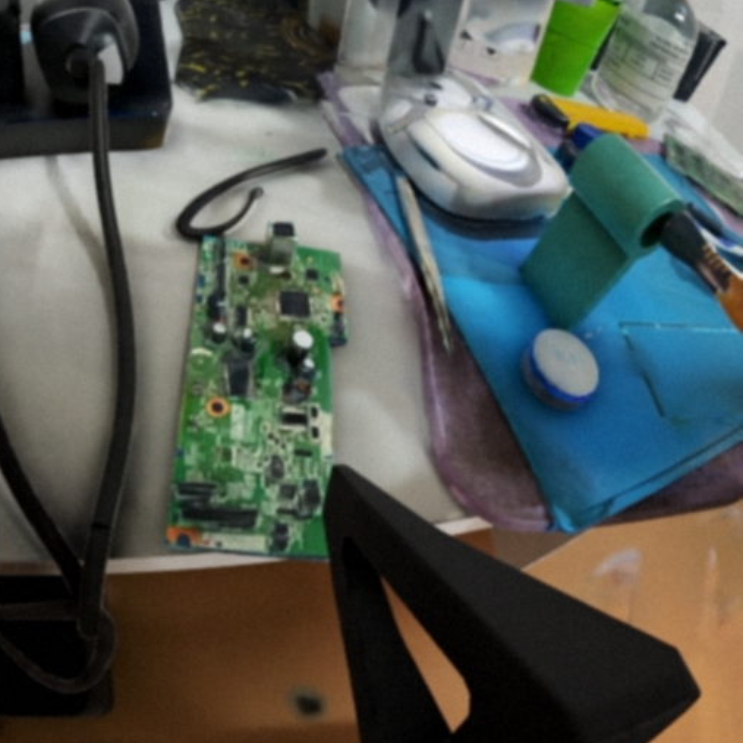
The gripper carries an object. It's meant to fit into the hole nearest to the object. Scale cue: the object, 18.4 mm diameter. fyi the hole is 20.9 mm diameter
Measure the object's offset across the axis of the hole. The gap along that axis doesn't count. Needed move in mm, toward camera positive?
-5.0 mm

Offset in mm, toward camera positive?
5.0 mm

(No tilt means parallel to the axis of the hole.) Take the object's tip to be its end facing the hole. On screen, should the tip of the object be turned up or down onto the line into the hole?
up
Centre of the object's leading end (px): (670, 225)
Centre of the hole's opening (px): (657, 230)
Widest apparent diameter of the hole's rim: 48 px
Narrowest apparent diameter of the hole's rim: 19 px
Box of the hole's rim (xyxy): [639, 211, 674, 248]
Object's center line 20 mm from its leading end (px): (703, 260)
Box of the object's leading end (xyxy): [657, 209, 683, 241]
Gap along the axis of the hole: 4.6 mm
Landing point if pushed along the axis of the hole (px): (663, 217)
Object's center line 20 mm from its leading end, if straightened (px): (700, 263)
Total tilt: 4.6 deg
